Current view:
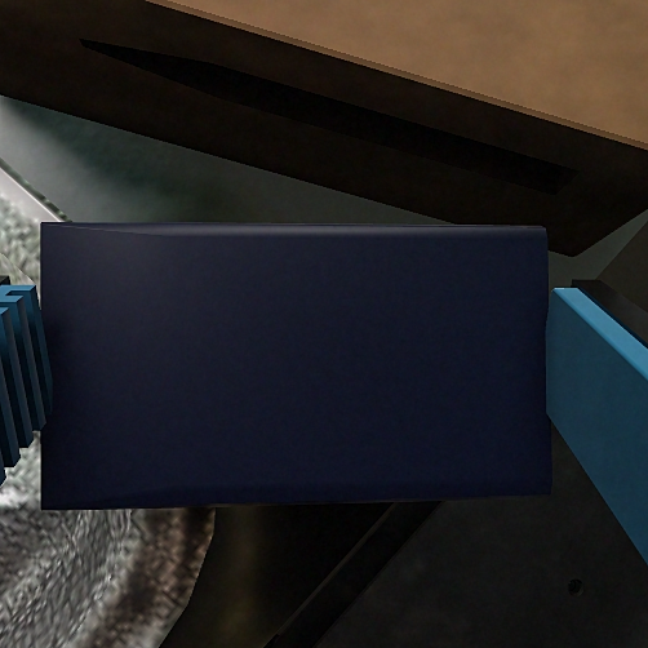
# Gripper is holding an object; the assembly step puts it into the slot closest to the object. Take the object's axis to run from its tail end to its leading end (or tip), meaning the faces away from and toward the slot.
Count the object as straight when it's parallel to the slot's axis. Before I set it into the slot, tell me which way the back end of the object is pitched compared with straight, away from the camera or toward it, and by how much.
Away from the camera by 3°
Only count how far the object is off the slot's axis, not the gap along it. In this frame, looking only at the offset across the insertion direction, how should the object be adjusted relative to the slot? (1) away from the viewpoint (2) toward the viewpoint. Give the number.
1
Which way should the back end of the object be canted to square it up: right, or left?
It should be canted left.
